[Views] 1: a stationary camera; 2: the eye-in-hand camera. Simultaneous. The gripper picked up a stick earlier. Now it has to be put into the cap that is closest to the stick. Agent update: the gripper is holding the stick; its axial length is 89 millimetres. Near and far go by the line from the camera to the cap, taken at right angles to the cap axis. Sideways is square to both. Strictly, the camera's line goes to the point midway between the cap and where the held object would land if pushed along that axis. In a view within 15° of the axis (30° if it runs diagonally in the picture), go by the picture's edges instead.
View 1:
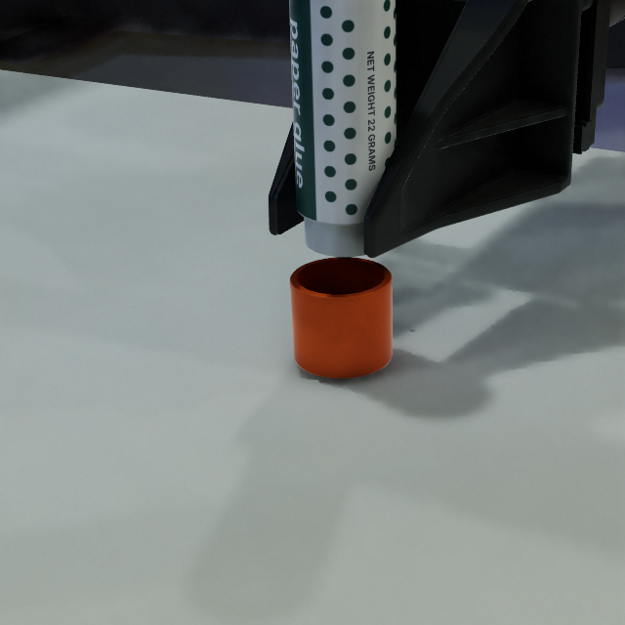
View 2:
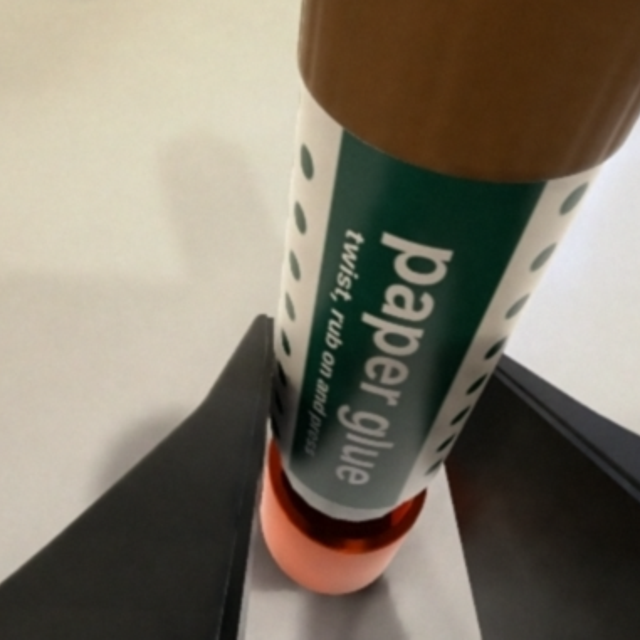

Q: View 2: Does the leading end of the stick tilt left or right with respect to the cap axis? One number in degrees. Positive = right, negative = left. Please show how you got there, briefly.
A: Leading end at (350, 442)
50 mm back along its center line: (411, 237)
If it were straight, that would be at (419, 241)
The difference has a component of 9.3 px left
At about 9.28 px/mm, that's 9.3 / 9.28 = 1.0 mm
Its back end leans asin(1.0 / 50) = 1° that way, so its leading end points right
So: 1

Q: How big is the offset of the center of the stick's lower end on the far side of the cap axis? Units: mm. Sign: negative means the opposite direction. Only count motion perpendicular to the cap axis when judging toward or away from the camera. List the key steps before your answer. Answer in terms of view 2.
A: View 2: leading end at (350, 442), cap at (348, 460)
View 1: leading end at (347, 239), cap at (340, 276)
Let g be the gap along the axis, d the offset away from view 2's camera, and s the offset to the right in view 2
s ≈ -0.8 mm
In view 2 it looks 2.6 mm out along the axis: 0.41 g + 0.91 d + 0.01 s = 2.6
In view 1 it looks 10.1 mm out along the axis: 0.92 g - 0.23 d + 0.33 s = 10.1
Solving: g = 10.8 mm, d = -2.0 mm
So: -2.0

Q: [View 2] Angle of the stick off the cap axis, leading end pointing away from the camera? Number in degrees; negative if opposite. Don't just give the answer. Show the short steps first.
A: If it were straight, the stick would be seen about 25° from end-on
It's seen about 26° from end-on
Its back end leans 26 - 25 = 1° away from the camera, so its leading end points towards the camera
So: -1
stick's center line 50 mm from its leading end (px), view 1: (343, 65)
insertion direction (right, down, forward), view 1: [0.04, 0.91, 0.42]
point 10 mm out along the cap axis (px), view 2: (357, 435)
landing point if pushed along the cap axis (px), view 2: (341, 469)
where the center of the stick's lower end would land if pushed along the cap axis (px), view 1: (348, 275)

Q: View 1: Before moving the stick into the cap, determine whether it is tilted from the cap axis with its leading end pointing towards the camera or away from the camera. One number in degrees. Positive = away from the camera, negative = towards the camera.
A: 1

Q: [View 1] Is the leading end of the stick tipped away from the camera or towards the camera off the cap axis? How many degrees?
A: away, 1°
